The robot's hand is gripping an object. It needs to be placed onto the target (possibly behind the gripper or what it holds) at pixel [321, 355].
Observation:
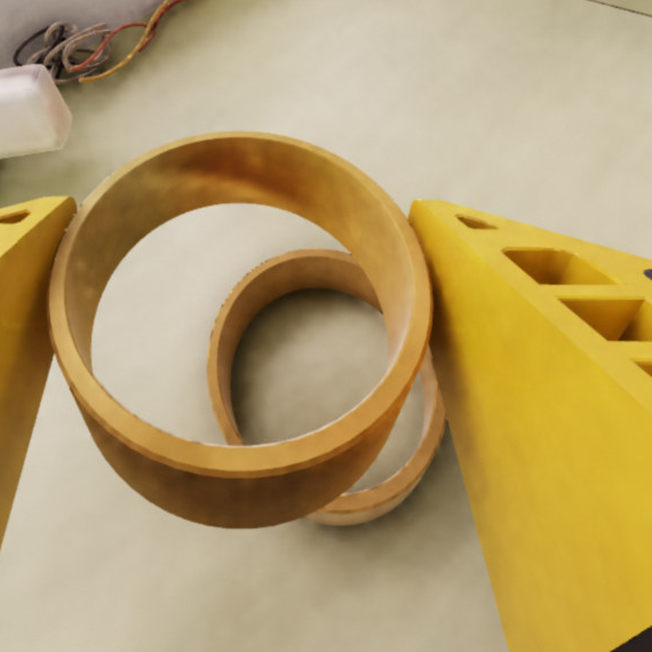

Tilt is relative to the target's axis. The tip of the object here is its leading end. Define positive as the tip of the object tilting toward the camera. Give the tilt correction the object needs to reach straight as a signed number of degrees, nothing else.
-6
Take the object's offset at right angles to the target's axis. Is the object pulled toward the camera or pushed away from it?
pulled
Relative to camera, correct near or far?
Far
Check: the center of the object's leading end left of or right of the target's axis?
left
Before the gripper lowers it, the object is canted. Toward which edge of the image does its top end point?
Right
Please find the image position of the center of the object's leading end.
[239, 314]
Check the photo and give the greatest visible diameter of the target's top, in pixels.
272
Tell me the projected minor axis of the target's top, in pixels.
236
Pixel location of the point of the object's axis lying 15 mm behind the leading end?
[238, 272]
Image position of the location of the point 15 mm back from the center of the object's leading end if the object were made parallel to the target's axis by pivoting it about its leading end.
[228, 281]
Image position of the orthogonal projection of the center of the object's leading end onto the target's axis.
[316, 284]
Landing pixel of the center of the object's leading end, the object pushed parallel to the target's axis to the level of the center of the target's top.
[261, 379]
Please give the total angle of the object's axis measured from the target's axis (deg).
11
